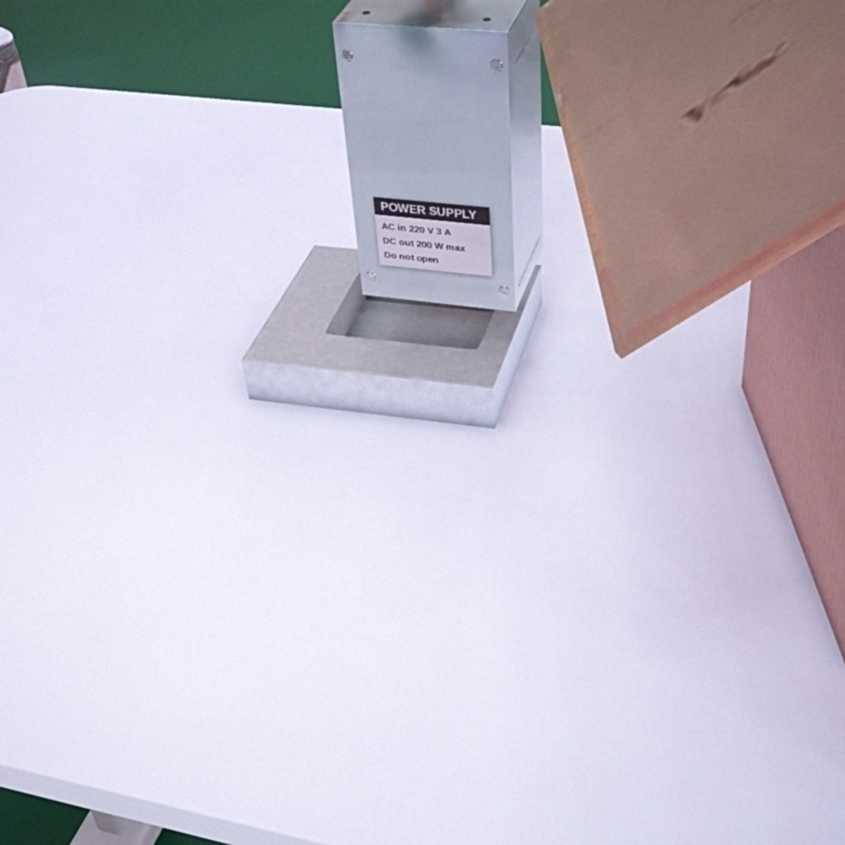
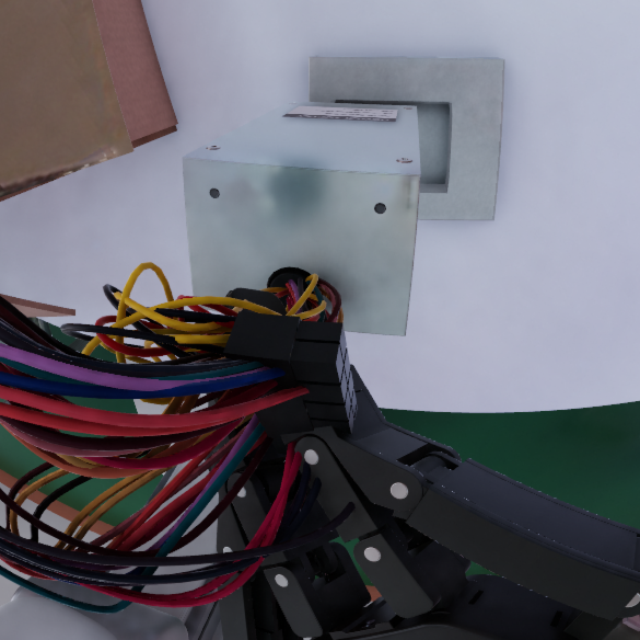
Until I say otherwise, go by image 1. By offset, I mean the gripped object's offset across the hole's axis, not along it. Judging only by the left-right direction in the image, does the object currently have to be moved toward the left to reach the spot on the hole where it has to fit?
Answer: Yes
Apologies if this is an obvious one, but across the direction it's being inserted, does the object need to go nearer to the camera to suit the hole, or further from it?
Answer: further
